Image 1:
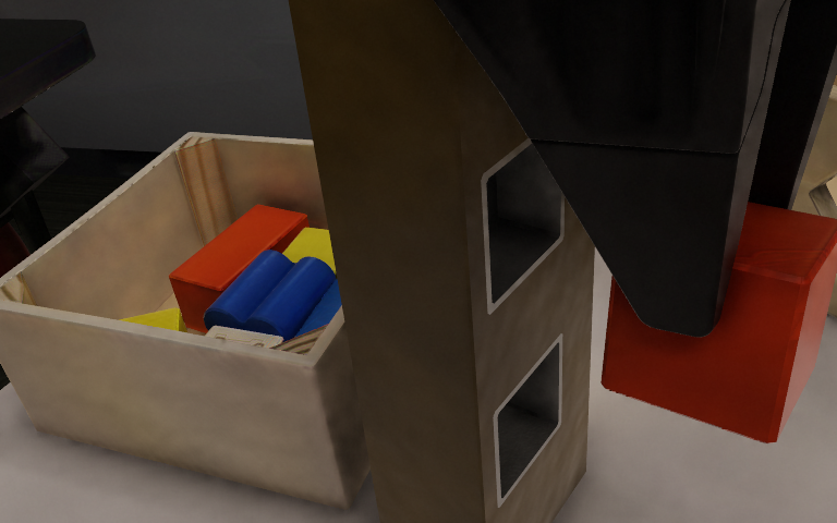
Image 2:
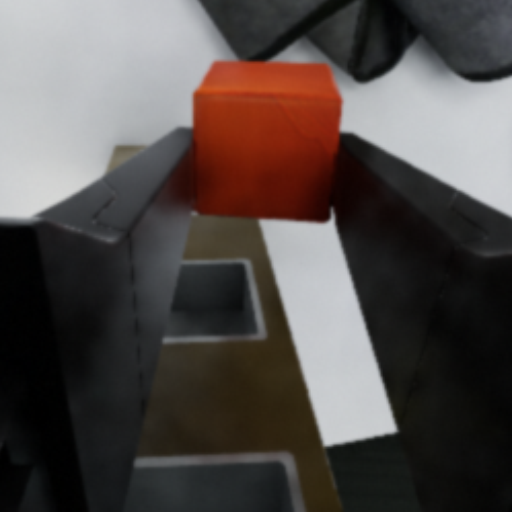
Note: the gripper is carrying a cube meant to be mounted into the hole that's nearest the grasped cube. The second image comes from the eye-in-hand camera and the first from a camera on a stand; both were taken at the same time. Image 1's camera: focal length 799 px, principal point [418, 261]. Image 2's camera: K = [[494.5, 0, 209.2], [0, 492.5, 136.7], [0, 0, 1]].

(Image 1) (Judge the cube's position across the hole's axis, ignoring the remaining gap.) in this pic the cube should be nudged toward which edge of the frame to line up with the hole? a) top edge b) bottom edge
a

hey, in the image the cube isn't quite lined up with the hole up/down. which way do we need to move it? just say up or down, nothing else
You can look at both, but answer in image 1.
up

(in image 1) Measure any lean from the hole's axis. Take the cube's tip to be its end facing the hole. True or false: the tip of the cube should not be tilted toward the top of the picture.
False

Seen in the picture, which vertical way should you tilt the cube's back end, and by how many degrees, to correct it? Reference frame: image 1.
Down, 2°

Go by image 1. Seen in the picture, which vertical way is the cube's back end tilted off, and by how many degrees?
Up, 2°

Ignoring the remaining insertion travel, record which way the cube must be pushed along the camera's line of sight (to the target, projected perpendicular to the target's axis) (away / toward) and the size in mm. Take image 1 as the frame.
Away, 15.5 mm

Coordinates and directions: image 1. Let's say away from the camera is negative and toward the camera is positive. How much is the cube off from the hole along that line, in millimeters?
+15.5 mm

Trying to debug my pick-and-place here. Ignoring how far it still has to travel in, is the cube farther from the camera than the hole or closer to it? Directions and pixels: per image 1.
Closer
